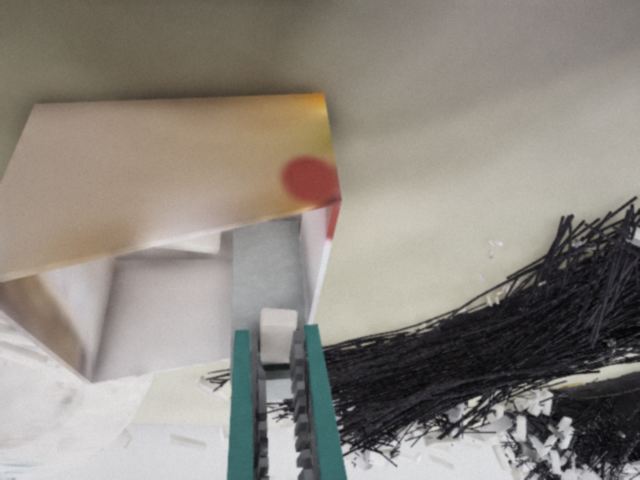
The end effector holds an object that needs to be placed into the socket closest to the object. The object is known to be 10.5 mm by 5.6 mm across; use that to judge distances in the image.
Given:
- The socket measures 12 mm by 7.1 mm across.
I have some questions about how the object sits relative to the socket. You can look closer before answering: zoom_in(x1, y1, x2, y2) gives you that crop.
zoom_in(220, 300, 320, 400)
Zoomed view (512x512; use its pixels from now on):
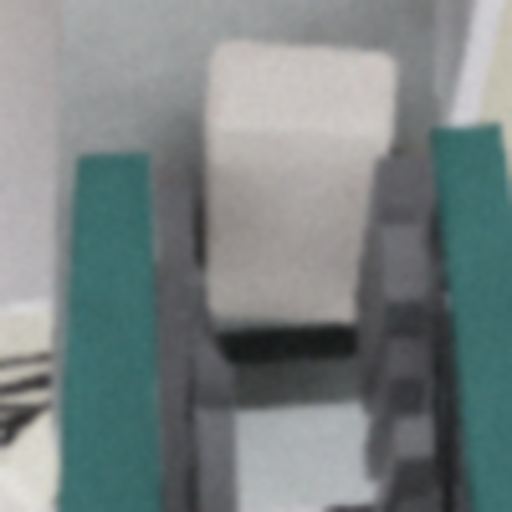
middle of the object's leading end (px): (288, 282)
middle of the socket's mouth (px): (287, 309)
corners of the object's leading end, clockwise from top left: (215, 238), (367, 247), (362, 327), (207, 318)
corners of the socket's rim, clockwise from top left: (198, 264), (371, 253), (377, 354), (199, 367)
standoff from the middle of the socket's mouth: 0.7 mm
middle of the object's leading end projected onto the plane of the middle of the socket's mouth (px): (288, 286)
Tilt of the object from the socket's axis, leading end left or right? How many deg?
1° left
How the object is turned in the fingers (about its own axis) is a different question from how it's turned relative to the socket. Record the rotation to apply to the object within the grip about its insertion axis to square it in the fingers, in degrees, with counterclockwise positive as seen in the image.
+8°
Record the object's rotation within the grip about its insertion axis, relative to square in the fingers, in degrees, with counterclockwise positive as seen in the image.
-8°
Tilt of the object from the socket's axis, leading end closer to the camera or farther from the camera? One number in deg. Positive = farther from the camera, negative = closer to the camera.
-1
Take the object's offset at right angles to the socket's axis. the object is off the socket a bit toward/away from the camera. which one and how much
away, 1.6 mm
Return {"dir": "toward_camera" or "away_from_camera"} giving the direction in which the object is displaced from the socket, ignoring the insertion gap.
{"dir": "away_from_camera"}
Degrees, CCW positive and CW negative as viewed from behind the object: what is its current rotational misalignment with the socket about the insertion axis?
-7°
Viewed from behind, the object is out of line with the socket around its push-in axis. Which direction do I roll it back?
Counterclockwise
